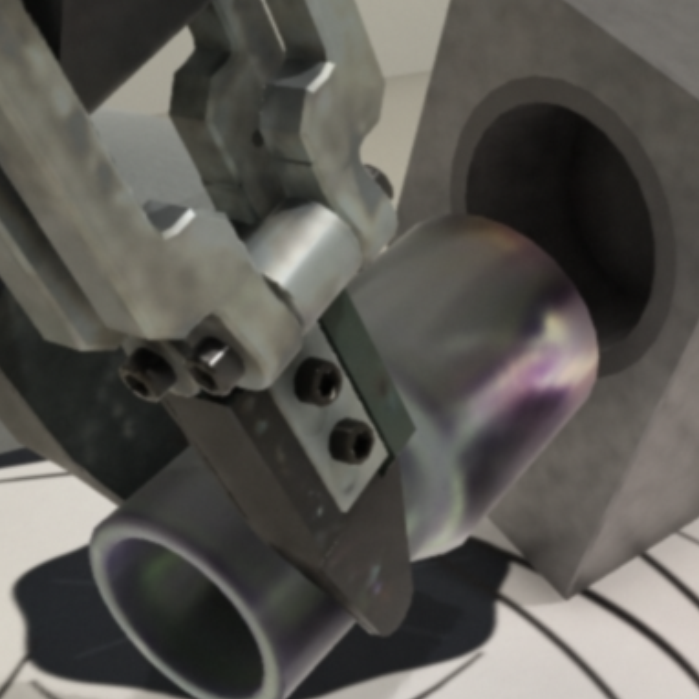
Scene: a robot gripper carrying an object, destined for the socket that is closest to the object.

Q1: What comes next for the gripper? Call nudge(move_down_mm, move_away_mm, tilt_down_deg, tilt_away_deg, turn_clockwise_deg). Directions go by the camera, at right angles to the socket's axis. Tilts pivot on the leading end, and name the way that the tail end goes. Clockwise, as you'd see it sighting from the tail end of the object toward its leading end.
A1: nudge(-11.2, -5.7, -15, 8, 0)
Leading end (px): [488, 324]
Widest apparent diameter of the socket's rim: 259 px
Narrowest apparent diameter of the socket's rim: 178 px
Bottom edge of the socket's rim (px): [599, 353]
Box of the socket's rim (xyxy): [465, 102, 654, 354]
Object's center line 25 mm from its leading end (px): [408, 401]
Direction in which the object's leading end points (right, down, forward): [0.53, -0.51, 0.67]
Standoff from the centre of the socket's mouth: 17.1 mm
